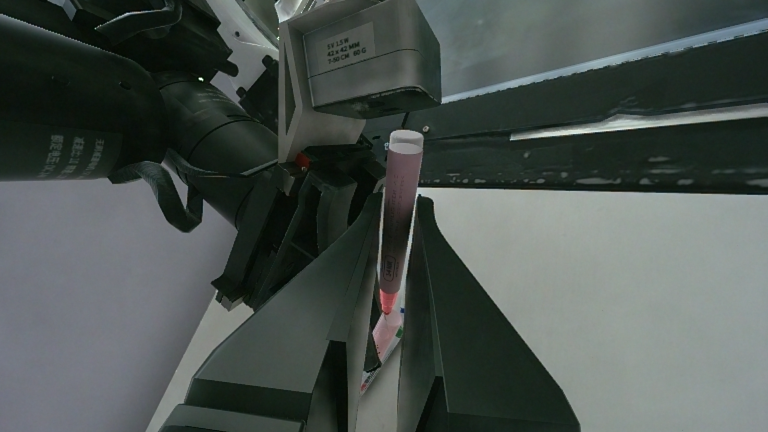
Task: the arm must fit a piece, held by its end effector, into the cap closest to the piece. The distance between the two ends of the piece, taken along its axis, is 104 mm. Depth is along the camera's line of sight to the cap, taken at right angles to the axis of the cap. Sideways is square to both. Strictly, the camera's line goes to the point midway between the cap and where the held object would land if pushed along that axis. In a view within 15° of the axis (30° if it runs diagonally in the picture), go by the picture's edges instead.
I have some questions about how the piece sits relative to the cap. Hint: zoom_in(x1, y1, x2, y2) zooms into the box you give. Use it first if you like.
zoom_in(340, 260, 440, 360)
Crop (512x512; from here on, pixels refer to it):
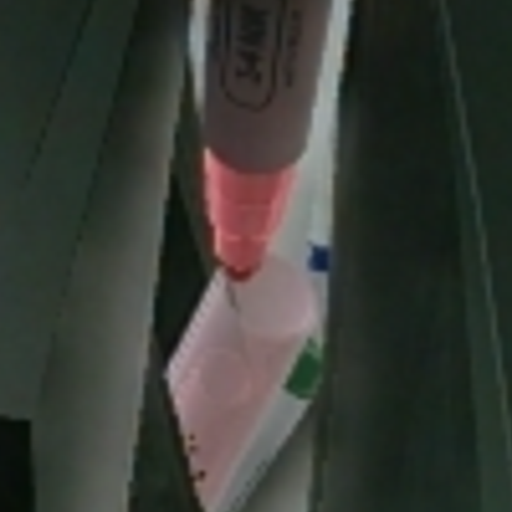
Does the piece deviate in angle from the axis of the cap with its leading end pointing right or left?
right
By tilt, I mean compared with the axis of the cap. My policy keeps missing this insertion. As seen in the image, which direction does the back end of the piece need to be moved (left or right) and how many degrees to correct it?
Right, 11 degrees
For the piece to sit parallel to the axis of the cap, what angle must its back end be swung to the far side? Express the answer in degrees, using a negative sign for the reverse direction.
14
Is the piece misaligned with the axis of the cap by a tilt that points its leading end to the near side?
no
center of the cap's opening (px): (268, 292)
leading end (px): (236, 278)
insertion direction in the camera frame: [-0.33, 0.84, 0.43]
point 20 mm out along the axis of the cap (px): (332, 172)
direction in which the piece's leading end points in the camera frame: [-0.06, 0.81, 0.58]
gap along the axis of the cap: 0.8 mm
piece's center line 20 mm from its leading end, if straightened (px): (298, 156)
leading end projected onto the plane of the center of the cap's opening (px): (234, 282)
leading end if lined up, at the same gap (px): (271, 288)
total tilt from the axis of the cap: 18 degrees
